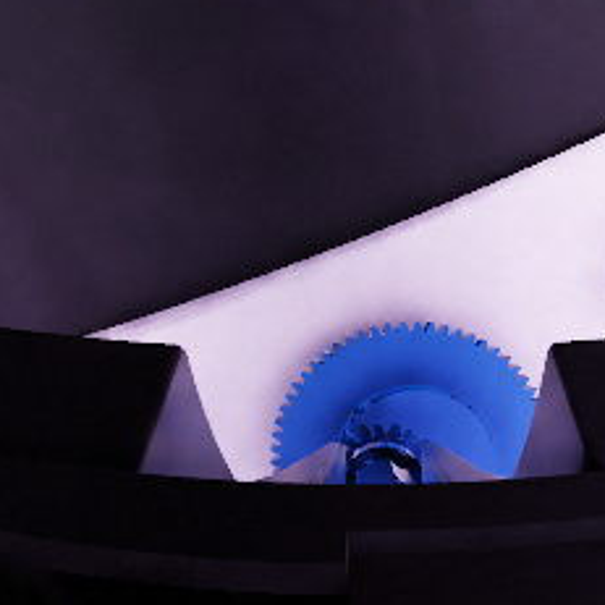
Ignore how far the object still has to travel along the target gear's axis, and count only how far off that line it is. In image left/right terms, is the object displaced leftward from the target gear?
Yes
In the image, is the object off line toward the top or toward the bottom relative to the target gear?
Toward the bottom
